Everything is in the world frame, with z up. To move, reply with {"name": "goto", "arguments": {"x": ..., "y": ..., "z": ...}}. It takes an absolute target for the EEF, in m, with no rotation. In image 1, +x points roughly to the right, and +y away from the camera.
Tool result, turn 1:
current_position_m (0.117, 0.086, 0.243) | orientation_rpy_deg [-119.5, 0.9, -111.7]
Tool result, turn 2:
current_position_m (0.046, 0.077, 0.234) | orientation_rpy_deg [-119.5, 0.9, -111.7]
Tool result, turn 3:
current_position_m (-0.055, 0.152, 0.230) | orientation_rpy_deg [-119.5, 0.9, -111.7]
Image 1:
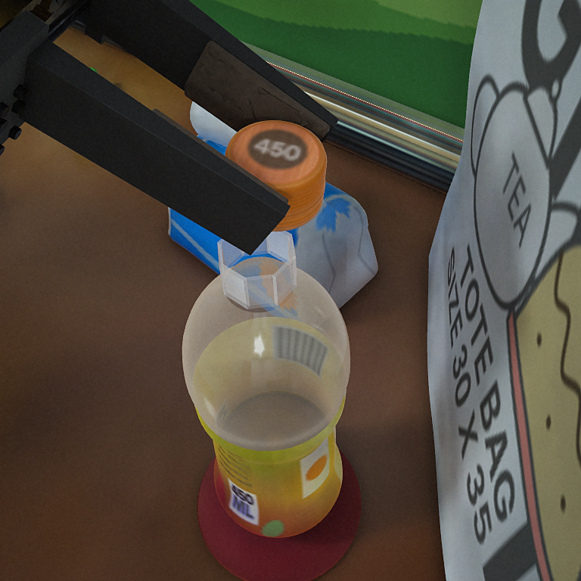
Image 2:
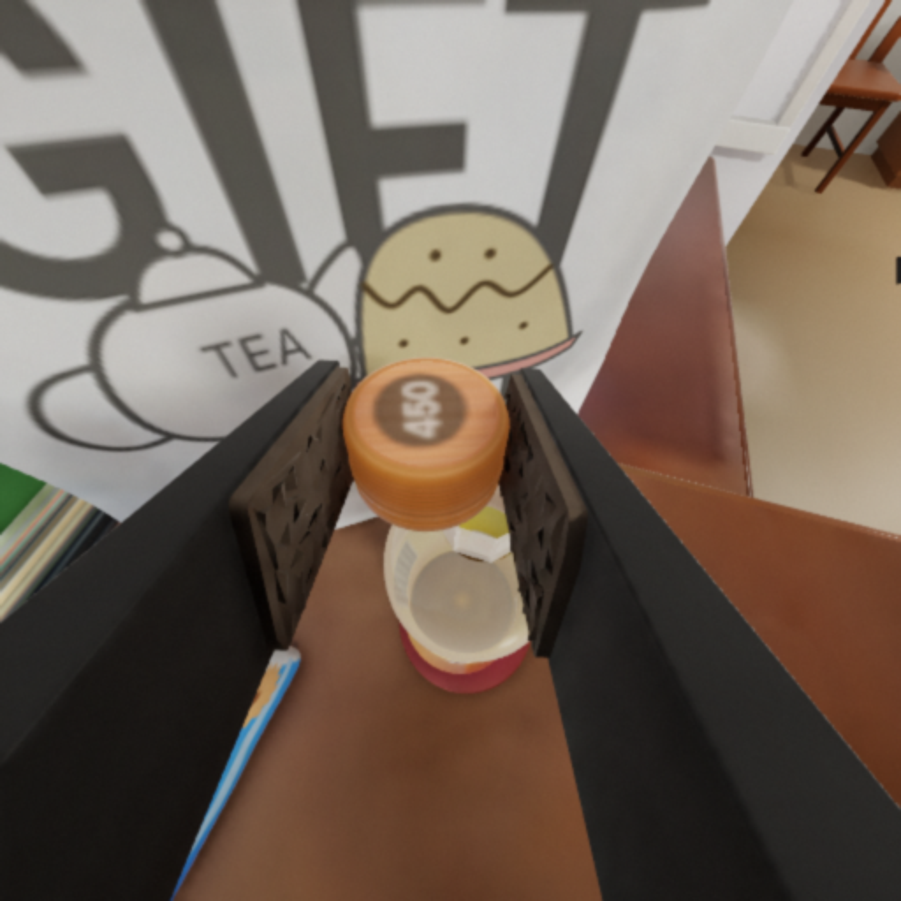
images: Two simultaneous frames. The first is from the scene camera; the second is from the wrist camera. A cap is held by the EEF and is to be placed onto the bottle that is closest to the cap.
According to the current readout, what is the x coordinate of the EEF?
-0.055 m
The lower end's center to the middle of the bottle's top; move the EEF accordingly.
{"name": "goto", "arguments": {"x": -0.061, "y": 0.138, "z": 0.219}}
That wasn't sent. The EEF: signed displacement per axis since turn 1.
(-0.172, 0.066, -0.013)
